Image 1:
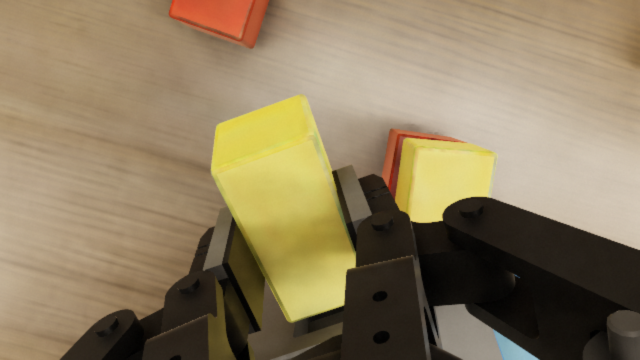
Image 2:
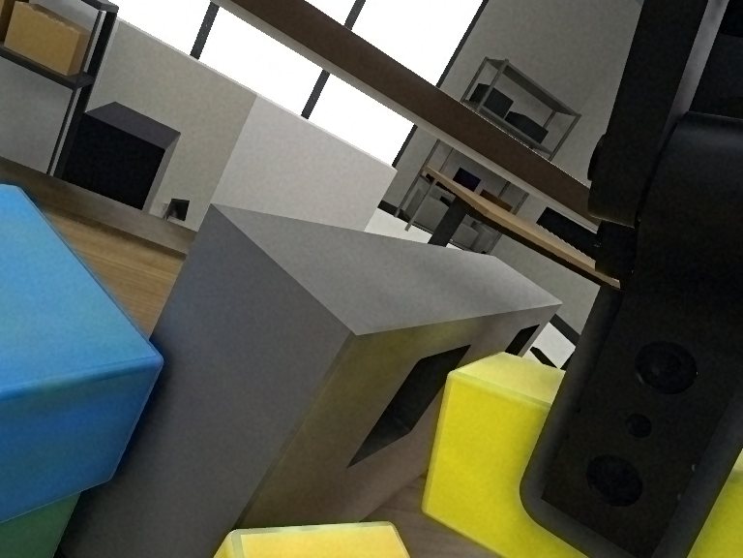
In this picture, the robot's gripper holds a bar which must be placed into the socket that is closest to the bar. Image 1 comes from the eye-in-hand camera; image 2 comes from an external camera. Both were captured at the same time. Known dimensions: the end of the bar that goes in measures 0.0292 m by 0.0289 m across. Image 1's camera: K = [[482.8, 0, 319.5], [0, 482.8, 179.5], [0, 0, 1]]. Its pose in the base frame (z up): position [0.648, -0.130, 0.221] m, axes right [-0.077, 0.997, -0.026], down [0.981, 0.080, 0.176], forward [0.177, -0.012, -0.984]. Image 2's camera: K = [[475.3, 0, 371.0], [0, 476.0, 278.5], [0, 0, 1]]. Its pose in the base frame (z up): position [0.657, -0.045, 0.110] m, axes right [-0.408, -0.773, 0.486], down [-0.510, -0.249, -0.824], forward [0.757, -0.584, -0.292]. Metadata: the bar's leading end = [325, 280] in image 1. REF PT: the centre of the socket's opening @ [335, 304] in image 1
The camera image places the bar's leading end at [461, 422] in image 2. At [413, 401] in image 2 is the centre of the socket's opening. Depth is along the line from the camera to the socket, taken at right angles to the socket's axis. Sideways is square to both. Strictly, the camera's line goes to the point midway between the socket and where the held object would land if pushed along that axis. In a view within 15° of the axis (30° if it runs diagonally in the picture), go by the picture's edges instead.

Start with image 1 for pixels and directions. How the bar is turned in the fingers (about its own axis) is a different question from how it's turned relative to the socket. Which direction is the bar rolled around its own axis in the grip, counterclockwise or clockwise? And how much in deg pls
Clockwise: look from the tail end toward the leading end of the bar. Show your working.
Across its leading end, its midline runs from [285, 294] to [365, 267]
Square in the fingers, that would run from [285, 293] to [365, 267]
So it's rolled about 1° counterclockwise
Answer: 1 degree counterclockwise

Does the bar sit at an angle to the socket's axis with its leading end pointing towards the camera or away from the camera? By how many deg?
22 degrees away

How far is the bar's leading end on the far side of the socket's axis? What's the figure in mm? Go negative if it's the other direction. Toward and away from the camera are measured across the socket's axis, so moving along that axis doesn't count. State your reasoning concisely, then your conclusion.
Image 1: leading end at [325, 280], socket at [335, 304]
Image 2: leading end at [461, 422], socket at [413, 401]
Let g be the gap along the axis, d the offset away from image 1's camera, and s the offset to the right in image 1
s ≈ -0.3 mm
In image 1 it looks 8.6 mm out along the axis: 0.92 g + 0.39 d = 8.6
In image 2 it looks -3.8 mm across the axis (down is positive): 0.81 d + 0.59 s = -3.8
Solving: g = 11.2 mm, d = -4.5 mm
Answer: -4.5

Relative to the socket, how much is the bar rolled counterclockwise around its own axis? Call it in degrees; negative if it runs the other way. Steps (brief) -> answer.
Across its leading end, its midline runs from [285, 294] to [365, 267]
Matched to the socket, that would run from [285, 292] to [365, 268]
So it's rolled about 2° counterclockwise
Answer: 2
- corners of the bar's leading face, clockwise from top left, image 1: [282, 266], [357, 241], [375, 297], [288, 326]
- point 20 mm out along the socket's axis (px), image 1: [315, 253]
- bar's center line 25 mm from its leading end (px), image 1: [302, 226]
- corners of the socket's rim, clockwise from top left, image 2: [418, 359], [472, 343], [410, 432], [344, 469]
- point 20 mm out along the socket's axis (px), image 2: [483, 466]
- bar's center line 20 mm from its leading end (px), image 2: [557, 461]
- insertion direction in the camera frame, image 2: [-0.70, -0.57, 0.44]
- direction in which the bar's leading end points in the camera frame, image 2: [-0.81, -0.21, 0.55]
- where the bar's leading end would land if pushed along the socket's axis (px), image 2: [423, 387]
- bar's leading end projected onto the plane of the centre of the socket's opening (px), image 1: [336, 309]

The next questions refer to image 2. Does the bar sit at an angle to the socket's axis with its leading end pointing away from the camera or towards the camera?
away
